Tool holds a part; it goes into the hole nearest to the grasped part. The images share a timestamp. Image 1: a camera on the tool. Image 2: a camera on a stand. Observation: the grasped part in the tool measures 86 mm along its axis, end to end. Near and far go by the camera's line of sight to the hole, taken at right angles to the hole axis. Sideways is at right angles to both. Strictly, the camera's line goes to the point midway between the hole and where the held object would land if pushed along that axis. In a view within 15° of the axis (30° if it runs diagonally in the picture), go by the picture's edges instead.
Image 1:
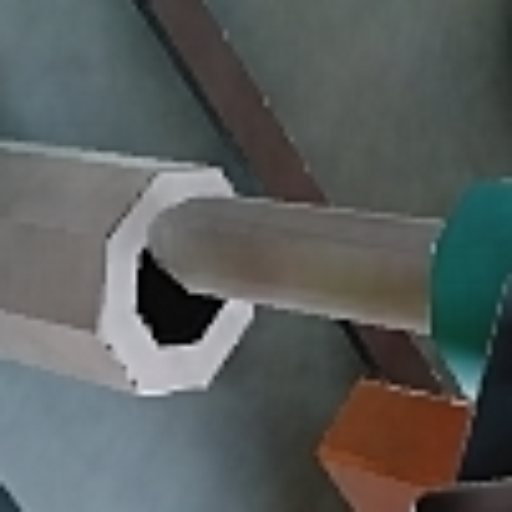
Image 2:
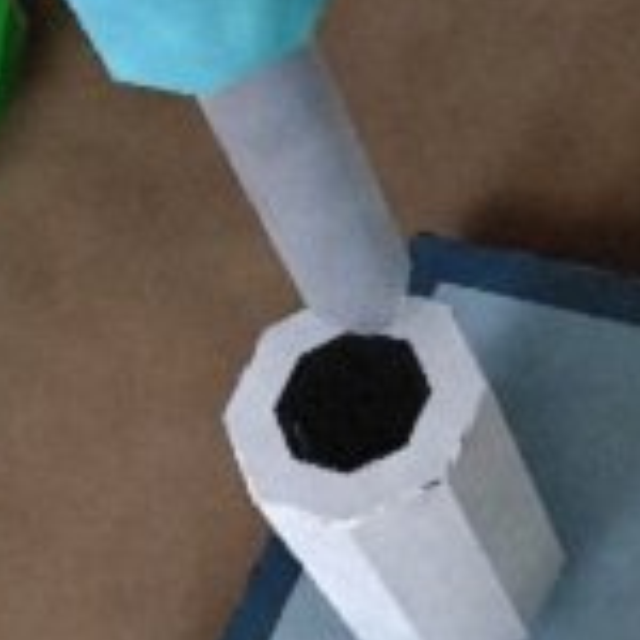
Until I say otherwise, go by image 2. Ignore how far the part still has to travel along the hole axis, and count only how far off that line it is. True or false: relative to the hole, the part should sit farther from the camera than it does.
False
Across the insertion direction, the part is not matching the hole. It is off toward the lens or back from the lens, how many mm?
Back from the lens, 5 mm.
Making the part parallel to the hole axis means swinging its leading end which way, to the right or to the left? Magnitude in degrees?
right, 1°
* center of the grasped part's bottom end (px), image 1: [165, 236]
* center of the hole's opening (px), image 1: [183, 278]
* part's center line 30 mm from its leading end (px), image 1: [394, 270]
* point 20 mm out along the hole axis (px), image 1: [326, 307]
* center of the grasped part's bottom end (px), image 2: [371, 310]
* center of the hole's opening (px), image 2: [351, 400]
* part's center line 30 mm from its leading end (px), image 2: [265, 87]
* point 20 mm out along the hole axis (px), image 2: [278, 274]
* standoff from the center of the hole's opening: 3 mm
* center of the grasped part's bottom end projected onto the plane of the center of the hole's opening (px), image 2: [380, 326]
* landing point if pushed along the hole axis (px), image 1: [147, 233]
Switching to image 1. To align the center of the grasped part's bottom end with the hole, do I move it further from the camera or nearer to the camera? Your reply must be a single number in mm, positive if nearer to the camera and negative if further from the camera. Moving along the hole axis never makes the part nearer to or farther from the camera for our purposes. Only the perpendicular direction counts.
-6
